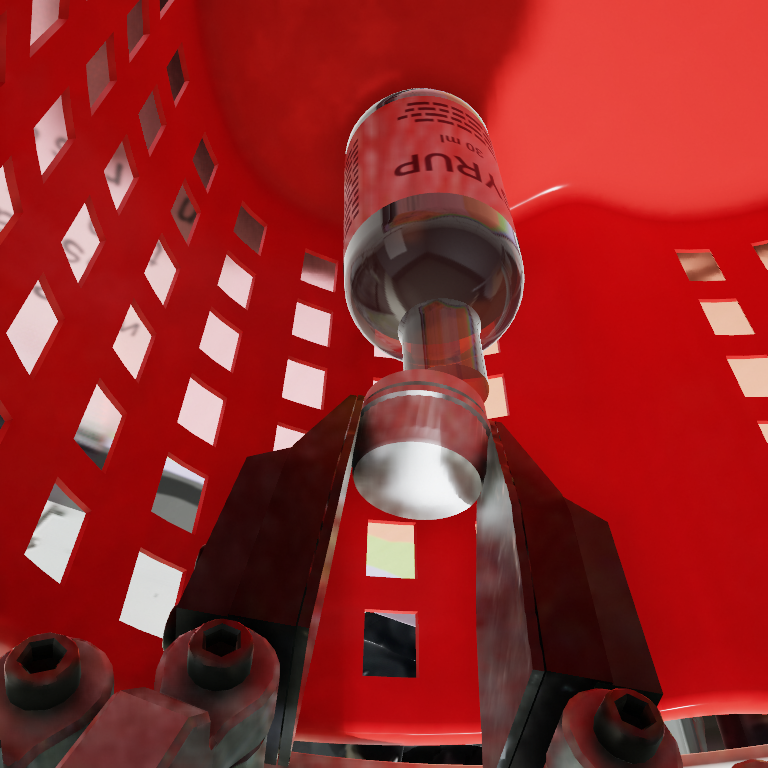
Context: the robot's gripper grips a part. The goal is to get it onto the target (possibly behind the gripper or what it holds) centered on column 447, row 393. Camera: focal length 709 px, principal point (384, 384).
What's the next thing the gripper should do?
Swing the part's tail end 8° to the right and 2° further from the camera, pivoting on its leading end. Move the part 4.2 mm to the right and 1.5 mm nearer to the camera. Then guide it straight on.
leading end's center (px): (424, 412)
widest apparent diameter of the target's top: 84 px
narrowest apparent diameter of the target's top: 56 px
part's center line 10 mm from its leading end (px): (419, 457)
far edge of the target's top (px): (449, 420)
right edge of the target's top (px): (489, 389)
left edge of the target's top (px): (404, 397)
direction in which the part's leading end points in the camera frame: [0.11, -0.71, 0.70]
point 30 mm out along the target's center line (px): (466, 548)
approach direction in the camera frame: [-0.03, -0.73, 0.68]
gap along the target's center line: 2.4 mm
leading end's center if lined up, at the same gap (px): (448, 403)
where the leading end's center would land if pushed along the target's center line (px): (423, 401)
